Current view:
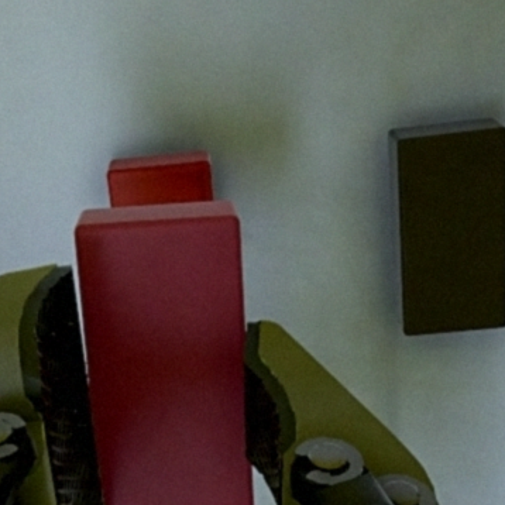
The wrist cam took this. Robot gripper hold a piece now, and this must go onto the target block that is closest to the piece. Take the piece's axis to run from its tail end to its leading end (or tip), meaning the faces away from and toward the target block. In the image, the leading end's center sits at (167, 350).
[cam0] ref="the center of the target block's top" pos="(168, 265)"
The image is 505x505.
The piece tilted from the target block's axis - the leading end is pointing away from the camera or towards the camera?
away

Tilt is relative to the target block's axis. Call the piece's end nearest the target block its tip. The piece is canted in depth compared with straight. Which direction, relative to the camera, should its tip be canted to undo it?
Toward the camera

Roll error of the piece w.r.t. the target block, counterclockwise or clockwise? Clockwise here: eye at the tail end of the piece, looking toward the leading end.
clockwise

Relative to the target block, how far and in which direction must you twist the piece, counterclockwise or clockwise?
Twist it 2° counterclockwise.

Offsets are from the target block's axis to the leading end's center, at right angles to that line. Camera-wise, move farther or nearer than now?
Farther

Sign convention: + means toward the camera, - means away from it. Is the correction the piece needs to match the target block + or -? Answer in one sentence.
The correction is -.

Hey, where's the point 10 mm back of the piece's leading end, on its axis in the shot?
(167, 372)

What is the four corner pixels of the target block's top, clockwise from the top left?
(104, 170), (211, 160), (228, 353), (129, 361)

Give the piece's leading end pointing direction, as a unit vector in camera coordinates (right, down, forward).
[0.06, -0.26, 0.96]

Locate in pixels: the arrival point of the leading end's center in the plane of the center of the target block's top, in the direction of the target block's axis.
(170, 210)
